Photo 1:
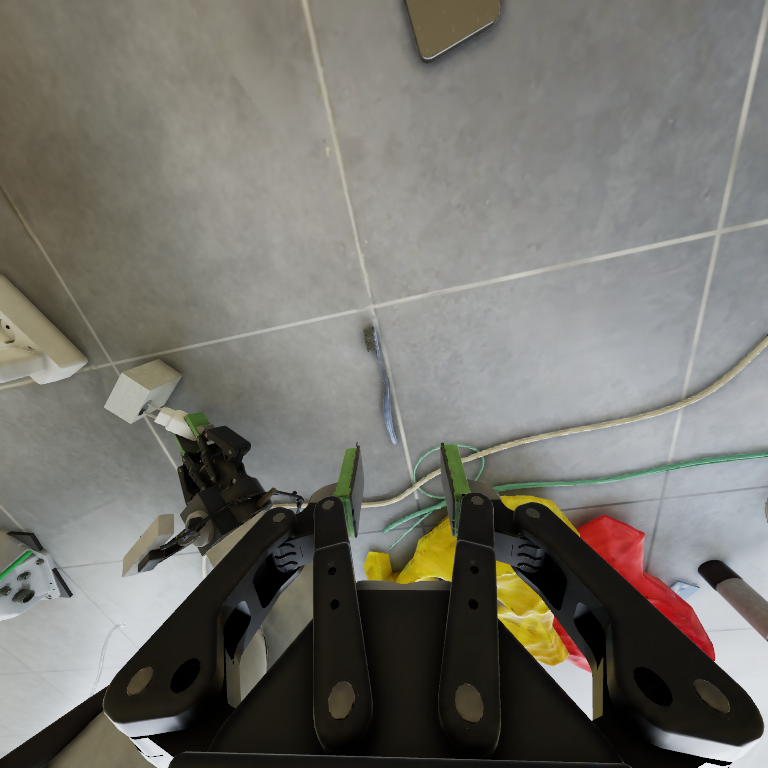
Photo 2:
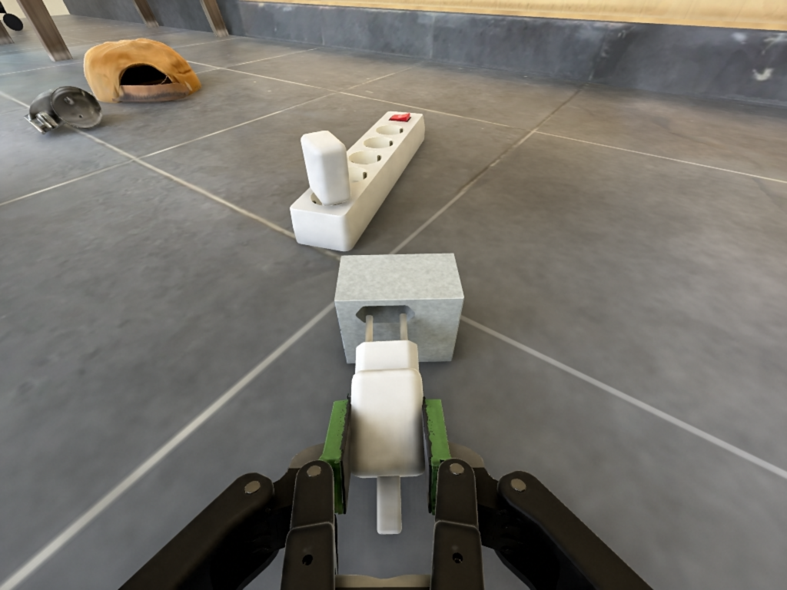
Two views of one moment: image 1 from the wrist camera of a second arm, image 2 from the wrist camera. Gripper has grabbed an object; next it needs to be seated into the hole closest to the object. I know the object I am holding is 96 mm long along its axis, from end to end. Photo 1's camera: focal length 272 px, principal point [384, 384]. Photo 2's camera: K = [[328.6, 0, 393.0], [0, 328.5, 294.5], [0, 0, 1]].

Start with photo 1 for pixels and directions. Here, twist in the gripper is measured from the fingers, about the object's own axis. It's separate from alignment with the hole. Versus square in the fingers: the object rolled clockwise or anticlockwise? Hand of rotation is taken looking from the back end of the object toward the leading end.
Anticlockwise
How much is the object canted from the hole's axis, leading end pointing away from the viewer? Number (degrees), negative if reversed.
-8
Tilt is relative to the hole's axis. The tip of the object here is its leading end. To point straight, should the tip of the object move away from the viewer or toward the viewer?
away
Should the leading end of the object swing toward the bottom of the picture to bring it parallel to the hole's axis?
No
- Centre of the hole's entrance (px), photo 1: [145, 407]
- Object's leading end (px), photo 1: [145, 407]
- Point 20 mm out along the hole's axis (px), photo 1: [158, 416]
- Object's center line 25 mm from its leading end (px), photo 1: [165, 416]
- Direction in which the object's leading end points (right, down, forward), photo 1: [-0.75, -0.52, -0.42]
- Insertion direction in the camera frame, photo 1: [-0.75, -0.62, -0.22]
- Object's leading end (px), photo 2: [386, 315]
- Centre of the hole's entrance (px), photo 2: [385, 314]
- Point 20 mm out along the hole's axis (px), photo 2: [385, 344]
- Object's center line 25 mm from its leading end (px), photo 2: [386, 359]
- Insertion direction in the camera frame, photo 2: [-0.02, -0.71, 0.71]
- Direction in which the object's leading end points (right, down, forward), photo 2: [-0.03, -0.85, 0.53]
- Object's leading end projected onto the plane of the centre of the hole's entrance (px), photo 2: [386, 314]
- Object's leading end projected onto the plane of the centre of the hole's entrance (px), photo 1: [145, 407]
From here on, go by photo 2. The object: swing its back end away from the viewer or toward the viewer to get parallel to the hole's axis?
Toward
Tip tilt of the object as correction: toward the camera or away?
As correction, the tip should be tilted 13° away from the camera.
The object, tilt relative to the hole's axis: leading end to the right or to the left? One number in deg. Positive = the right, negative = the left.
-1
